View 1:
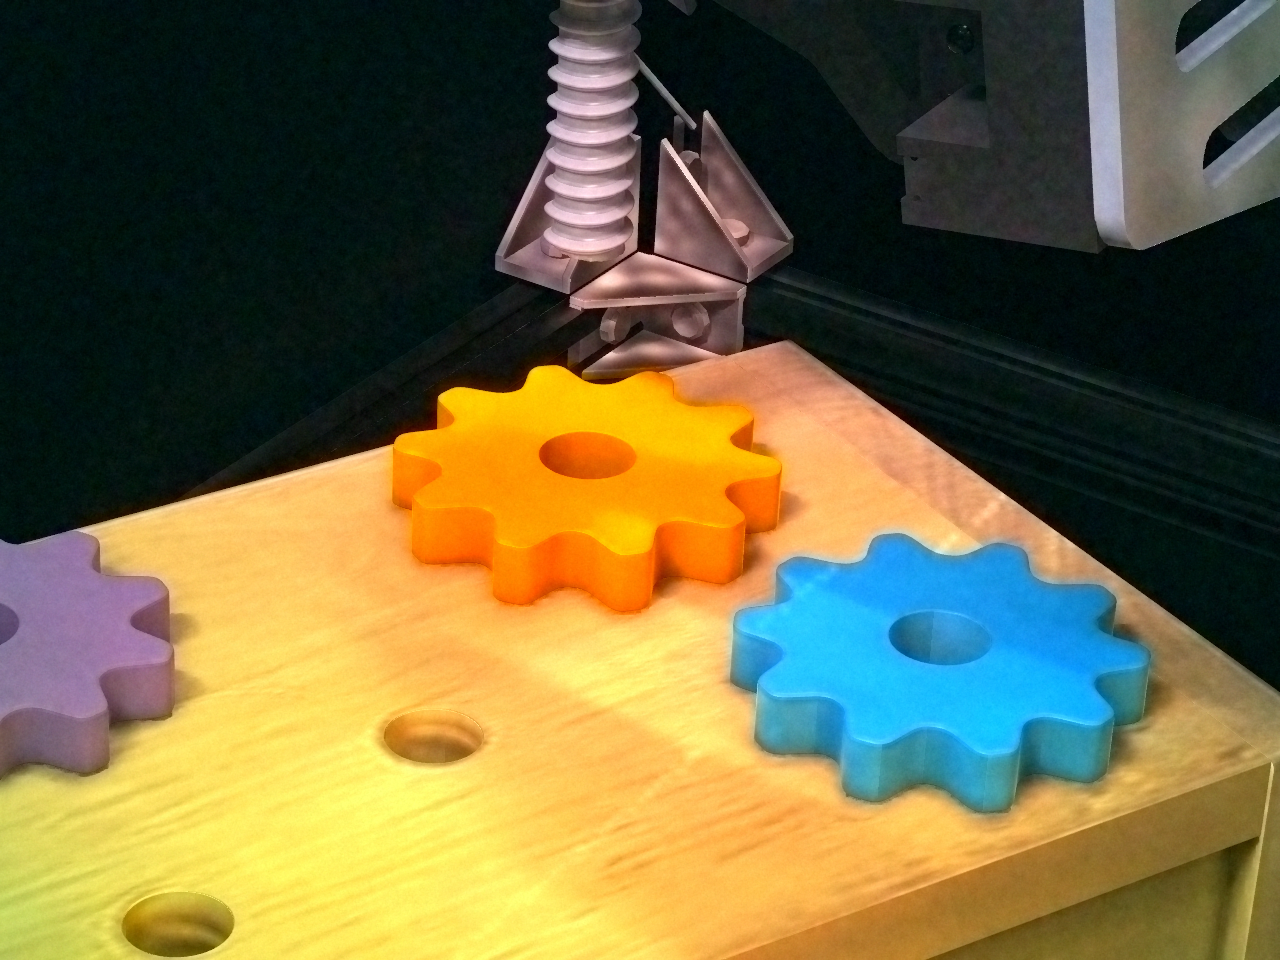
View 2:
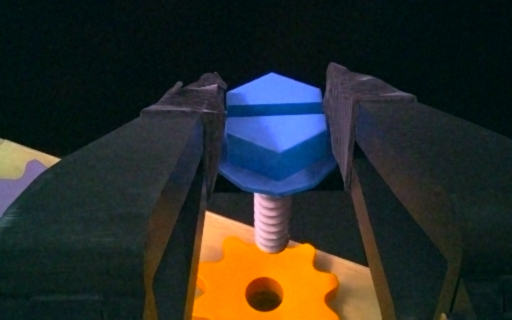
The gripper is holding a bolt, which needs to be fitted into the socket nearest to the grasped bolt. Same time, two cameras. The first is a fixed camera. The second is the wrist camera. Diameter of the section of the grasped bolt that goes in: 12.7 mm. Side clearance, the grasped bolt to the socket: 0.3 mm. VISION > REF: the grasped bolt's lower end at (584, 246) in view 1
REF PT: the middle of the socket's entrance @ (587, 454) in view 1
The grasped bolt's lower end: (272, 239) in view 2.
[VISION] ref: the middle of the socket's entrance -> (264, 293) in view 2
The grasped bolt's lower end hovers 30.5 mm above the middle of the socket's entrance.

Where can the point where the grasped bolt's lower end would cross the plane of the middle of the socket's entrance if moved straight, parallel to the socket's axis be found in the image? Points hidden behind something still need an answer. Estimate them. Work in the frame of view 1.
(576, 442)

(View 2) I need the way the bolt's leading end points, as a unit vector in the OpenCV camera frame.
[0.01, 0.64, 0.77]

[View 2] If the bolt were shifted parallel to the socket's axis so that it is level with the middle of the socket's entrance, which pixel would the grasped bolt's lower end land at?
(270, 285)

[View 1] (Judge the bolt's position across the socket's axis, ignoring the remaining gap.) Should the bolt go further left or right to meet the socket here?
right

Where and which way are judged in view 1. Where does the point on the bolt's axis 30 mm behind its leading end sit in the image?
(591, 43)

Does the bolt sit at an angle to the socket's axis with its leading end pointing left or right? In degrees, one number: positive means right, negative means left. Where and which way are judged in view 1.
0

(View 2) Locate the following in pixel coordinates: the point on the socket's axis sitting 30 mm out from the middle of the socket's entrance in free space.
(266, 249)

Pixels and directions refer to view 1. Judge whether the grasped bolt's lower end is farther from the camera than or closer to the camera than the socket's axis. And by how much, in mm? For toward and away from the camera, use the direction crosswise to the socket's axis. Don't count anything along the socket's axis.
farther, 3.4 mm

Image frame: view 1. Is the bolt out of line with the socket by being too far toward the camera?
No
